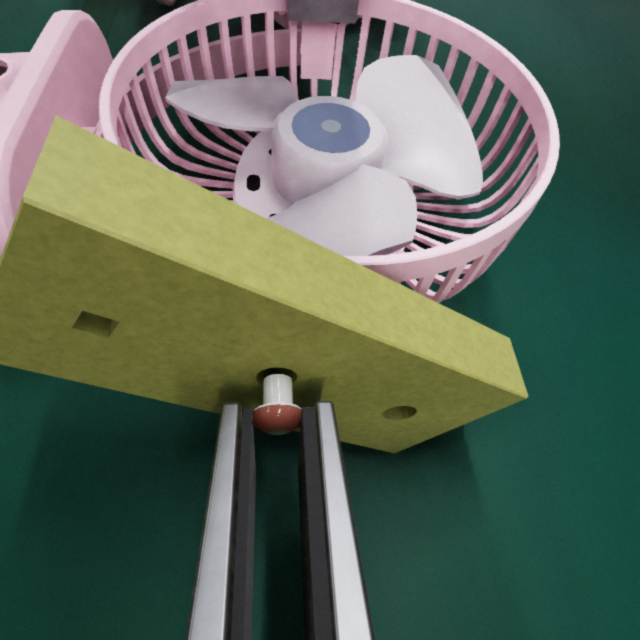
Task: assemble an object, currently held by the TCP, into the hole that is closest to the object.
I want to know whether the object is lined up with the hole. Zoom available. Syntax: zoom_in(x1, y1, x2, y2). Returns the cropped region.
zoom_in(220, 340, 340, 460)
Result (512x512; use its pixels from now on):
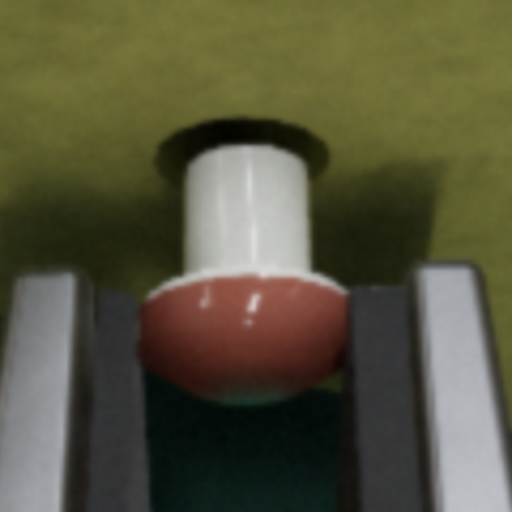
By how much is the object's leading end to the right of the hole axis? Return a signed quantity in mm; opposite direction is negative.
0
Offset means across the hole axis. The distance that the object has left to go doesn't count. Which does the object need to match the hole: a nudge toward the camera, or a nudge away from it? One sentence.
It needs a nudge away from the camera.
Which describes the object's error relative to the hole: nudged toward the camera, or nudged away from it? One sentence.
It's nudged toward the camera.
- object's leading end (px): [246, 173]
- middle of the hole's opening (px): [241, 159]
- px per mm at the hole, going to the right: 17.6
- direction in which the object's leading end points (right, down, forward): [-0.06, -0.83, 0.56]
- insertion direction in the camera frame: [-0.06, -0.83, 0.56]
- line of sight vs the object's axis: 63°
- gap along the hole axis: 2 mm
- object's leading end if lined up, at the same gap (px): [242, 188]
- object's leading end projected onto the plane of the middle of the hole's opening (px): [246, 144]
